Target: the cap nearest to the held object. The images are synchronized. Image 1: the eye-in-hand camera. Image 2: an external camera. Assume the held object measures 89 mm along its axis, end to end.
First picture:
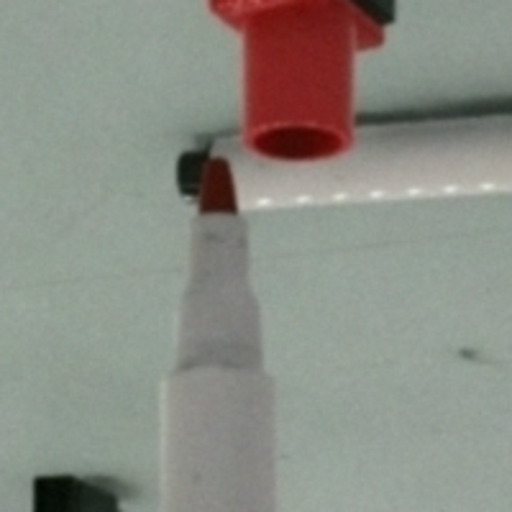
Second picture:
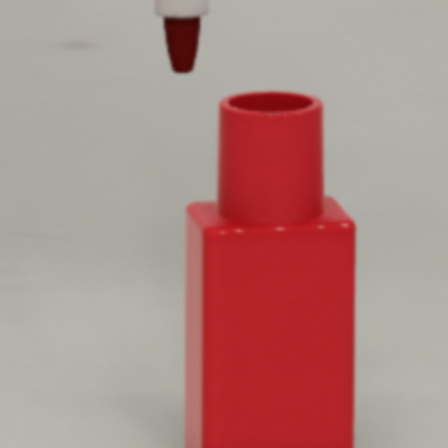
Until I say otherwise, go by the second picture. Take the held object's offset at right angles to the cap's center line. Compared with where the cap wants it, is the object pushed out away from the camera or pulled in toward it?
Pulled in
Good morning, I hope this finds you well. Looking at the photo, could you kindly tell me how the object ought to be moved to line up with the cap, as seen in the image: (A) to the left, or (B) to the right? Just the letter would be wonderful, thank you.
B
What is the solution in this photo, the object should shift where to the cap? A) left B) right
B
